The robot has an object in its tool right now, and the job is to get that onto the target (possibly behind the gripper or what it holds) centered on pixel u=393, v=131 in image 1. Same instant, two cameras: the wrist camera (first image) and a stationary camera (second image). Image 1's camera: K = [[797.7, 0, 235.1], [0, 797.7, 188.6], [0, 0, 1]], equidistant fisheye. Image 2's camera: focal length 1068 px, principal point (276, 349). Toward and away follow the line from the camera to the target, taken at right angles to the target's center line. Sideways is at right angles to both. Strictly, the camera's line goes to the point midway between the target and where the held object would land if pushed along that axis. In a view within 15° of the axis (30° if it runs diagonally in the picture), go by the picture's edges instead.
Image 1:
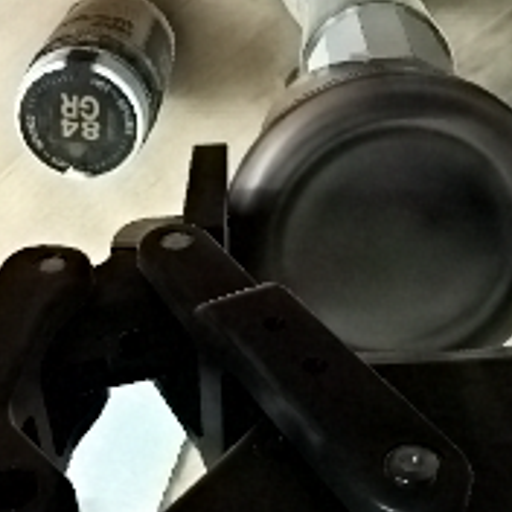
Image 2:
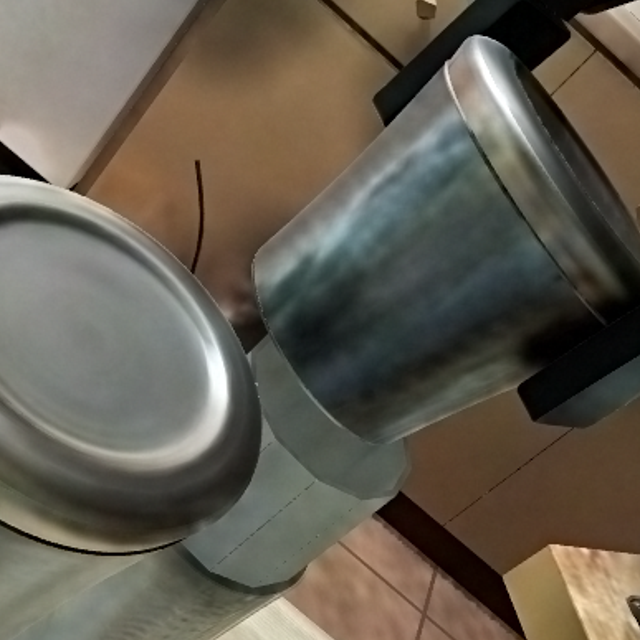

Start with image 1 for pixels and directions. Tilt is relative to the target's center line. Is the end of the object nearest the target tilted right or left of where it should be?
left

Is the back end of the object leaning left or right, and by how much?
Right, 6°

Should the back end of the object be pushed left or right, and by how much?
Left, 6°

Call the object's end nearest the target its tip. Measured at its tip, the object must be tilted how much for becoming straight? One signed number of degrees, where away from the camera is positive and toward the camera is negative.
-12°

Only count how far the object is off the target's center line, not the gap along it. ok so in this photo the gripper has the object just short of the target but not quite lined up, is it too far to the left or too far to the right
too far to the left

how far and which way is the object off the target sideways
12 mm left
